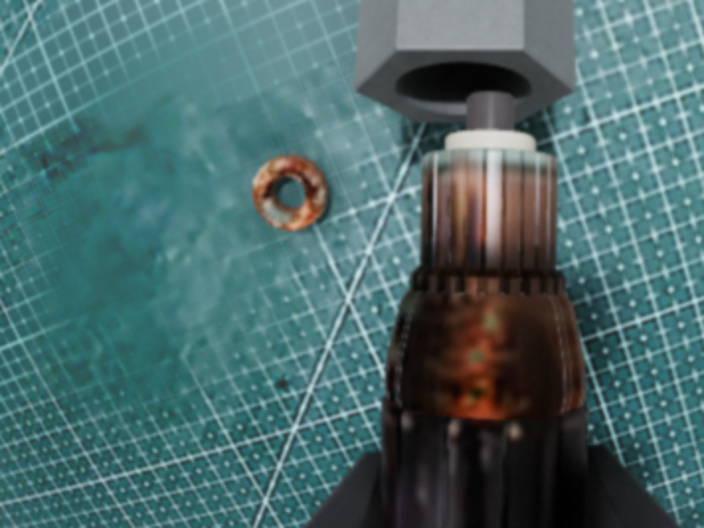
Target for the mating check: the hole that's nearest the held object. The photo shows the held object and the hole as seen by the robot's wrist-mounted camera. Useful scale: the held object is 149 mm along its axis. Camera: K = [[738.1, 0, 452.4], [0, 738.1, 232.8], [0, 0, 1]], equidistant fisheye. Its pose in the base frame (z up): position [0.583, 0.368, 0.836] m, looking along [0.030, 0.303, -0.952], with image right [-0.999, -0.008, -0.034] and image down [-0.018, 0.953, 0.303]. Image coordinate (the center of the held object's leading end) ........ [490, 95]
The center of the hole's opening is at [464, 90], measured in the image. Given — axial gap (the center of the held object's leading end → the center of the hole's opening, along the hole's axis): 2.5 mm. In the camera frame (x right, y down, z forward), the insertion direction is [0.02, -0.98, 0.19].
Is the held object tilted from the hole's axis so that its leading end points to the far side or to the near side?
Near side
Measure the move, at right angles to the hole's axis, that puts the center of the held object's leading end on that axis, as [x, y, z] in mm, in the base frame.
[3.9, 2.1, -3.9]
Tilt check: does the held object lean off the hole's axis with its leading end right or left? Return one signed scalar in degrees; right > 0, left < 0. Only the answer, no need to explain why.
0
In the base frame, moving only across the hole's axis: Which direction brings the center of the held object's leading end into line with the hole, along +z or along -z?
-z
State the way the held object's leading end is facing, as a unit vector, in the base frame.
[0.00, -0.94, -0.33]
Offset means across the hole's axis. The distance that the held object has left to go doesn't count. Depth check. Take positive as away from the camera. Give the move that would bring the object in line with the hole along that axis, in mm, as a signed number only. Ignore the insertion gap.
+4.4
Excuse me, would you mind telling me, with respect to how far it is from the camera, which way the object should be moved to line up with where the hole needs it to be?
Farther from the camera
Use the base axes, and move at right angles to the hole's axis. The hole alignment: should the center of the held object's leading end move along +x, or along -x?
+x
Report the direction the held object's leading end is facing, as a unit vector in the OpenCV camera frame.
[0.02, -1.00, 0.03]
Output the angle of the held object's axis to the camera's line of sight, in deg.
78
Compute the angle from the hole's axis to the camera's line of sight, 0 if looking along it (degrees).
68
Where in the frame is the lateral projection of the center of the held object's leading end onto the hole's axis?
[463, 106]
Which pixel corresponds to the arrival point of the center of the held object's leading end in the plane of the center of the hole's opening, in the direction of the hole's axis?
[490, 79]
